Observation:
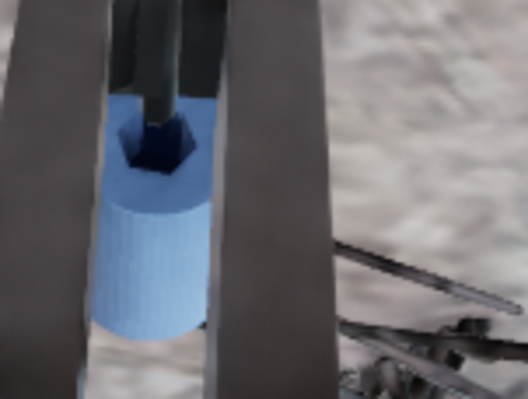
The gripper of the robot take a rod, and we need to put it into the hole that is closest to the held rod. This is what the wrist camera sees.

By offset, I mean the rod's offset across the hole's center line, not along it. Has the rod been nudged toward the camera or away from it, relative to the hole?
Toward it
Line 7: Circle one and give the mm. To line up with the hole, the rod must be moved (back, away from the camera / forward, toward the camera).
Back, away from the camera, 3.6 mm
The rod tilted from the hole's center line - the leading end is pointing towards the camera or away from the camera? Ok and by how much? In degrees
Unclear from this view: somewhere between 22.0° towards and 22.0° away. A closer look or another angle would help.
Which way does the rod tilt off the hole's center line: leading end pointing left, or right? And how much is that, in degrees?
Can't tell exactly from this view: somewhere between 37.0° left and 8.0° right. A closer look or another angle would help.
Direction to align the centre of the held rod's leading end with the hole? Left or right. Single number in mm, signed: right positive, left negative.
0.2
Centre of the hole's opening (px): (156, 140)
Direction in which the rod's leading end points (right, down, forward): [0.00, 0.65, 0.76]
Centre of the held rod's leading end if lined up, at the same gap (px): (160, 93)
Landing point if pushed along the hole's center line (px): (152, 166)
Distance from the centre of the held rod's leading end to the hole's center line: 3.6 mm
